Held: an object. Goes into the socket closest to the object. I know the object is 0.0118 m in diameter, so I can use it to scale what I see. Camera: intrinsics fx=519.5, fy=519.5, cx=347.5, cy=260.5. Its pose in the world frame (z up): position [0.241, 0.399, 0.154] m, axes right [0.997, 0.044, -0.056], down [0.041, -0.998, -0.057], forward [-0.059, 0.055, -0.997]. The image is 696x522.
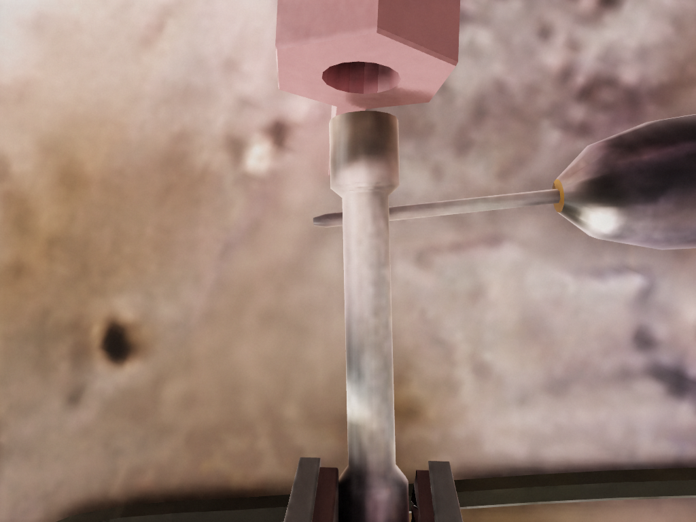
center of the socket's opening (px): (361, 78)
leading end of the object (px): (363, 122)
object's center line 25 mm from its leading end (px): (367, 266)
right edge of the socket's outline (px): (400, 80)
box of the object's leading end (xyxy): [329, 110, 398, 132]
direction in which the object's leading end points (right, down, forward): [-0.02, -1.00, 0.04]
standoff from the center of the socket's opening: 5 mm
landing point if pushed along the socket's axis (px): (364, 95)
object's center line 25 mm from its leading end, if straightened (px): (357, 266)
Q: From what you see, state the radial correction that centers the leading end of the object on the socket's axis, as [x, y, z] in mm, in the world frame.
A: [-0.4, 0.0, 7.2]
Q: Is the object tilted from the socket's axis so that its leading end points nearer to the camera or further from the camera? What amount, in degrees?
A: 1° nearer
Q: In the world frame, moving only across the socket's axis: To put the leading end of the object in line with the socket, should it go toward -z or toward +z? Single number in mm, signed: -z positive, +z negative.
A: -7
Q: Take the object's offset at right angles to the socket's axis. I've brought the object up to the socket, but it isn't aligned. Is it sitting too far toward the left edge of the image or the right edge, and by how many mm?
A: The right edge, 1 mm
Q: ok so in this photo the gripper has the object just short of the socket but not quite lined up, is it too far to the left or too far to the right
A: too far to the right
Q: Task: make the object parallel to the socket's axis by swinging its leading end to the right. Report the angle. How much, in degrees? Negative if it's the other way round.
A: 4
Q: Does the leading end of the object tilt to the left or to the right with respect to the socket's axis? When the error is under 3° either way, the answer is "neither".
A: left
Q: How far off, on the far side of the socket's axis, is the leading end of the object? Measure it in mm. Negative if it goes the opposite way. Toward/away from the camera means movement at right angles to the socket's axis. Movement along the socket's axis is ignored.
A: 7
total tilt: 4°
